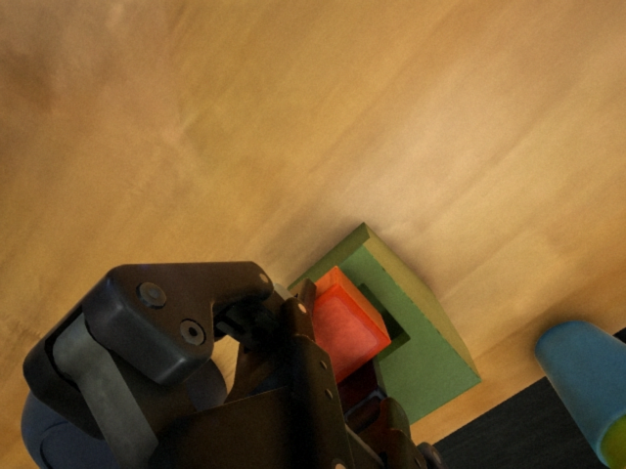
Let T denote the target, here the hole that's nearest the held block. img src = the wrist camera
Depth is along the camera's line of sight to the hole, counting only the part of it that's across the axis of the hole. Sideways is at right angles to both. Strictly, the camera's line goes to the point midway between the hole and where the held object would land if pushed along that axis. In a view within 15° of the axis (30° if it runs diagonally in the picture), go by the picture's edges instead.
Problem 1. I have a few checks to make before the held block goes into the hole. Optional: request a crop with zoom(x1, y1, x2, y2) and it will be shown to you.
zoom(200, 189, 480, 469)
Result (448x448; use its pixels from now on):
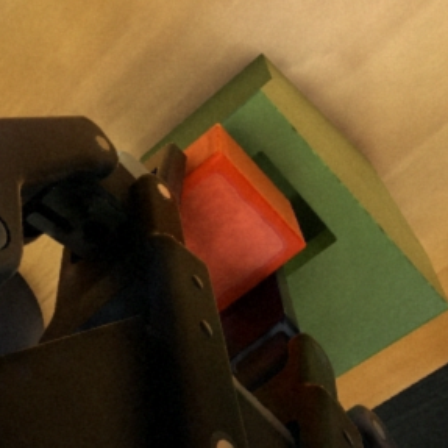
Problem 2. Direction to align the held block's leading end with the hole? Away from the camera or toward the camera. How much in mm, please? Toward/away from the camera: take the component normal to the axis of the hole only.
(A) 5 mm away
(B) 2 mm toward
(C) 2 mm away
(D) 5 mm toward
A
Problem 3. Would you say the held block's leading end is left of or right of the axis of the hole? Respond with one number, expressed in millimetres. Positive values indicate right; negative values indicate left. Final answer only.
-18
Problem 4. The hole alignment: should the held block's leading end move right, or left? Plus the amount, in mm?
right, 18 mm
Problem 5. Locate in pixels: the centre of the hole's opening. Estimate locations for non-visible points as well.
(255, 227)
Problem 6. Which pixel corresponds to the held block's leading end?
(211, 197)
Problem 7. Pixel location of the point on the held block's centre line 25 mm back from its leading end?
(213, 233)
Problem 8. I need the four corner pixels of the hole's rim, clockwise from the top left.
(179, 215), (261, 149), (338, 240), (250, 302)
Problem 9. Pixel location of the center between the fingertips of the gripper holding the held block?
(201, 215)
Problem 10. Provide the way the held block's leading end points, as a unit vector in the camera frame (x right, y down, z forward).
[0.04, -0.16, 0.99]
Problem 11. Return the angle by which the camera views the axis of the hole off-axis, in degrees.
23°
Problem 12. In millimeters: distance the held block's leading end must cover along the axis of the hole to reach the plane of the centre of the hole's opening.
10 mm
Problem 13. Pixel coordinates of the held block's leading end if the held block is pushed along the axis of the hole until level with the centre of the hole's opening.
(217, 188)
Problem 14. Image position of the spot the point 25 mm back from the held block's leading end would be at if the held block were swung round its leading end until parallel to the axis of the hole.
(191, 225)
